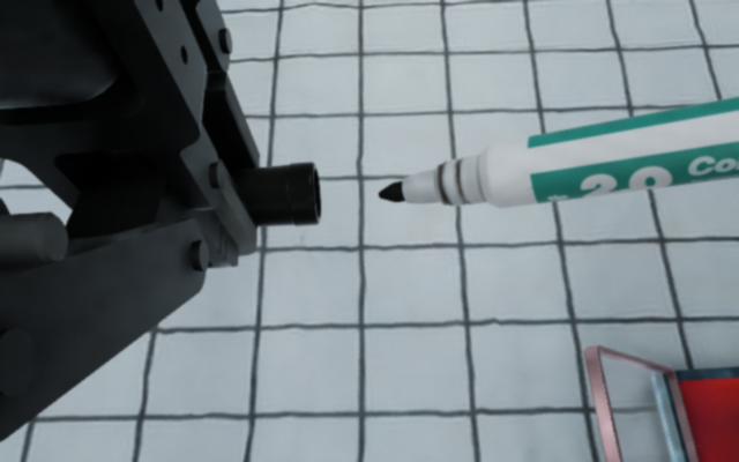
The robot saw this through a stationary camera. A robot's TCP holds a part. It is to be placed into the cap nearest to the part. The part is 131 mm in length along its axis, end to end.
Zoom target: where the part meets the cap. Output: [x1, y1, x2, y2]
[300, 90, 490, 280]
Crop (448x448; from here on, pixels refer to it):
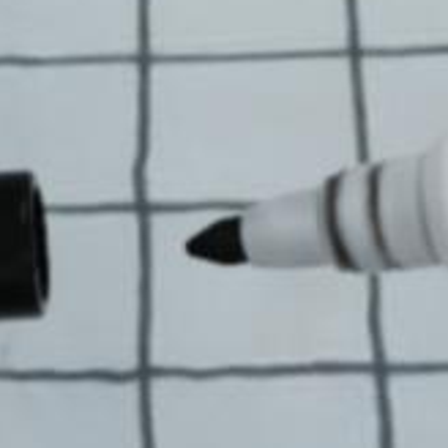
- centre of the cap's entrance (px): (40, 244)
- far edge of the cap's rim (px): (47, 244)
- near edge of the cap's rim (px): (34, 244)
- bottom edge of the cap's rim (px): (45, 303)
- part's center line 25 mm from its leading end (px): (401, 214)
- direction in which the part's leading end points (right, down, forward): [-0.90, 0.12, 0.43]
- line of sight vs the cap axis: 84 deg
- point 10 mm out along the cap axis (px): (132, 237)
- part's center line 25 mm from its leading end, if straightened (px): (407, 233)
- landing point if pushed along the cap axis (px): (48, 258)
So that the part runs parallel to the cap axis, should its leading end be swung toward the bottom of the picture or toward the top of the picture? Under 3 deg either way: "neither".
up
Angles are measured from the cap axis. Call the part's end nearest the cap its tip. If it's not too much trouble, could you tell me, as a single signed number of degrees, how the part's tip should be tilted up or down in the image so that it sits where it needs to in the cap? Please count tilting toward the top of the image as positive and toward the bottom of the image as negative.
+5°
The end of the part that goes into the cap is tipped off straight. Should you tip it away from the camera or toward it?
toward
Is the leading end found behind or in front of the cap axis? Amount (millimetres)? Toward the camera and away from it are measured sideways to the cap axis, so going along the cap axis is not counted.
Unclear from this view: probably between 0.0 mm and 11.0 mm behind. I'd look again from closer, or from another side.
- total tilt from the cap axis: 24 deg
